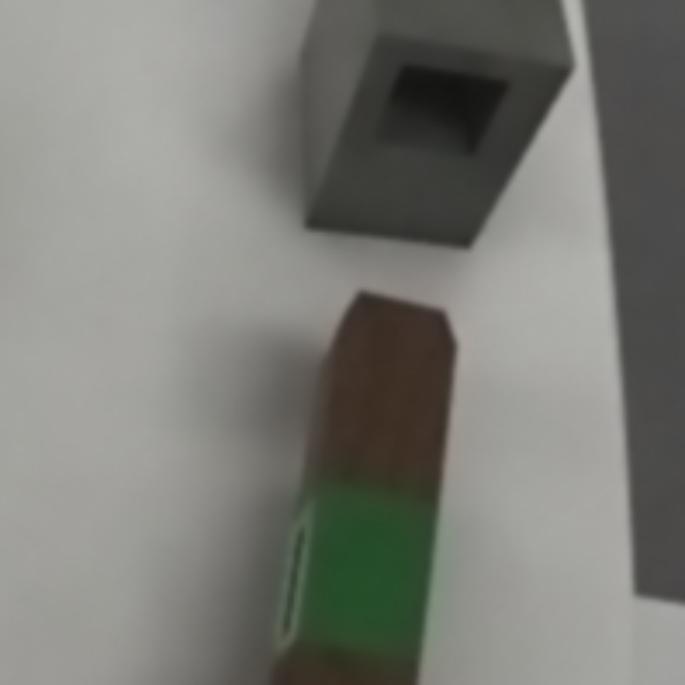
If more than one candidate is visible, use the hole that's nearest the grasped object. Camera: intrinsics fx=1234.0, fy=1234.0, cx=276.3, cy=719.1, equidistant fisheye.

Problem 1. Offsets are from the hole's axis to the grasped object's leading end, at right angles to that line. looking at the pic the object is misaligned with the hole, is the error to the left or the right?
to the left
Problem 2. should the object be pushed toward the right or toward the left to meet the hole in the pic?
toward the right
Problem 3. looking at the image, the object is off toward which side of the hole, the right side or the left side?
the left side
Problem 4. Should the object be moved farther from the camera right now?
No
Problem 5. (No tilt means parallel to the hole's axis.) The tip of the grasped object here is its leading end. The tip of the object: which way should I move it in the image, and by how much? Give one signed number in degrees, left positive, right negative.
9°
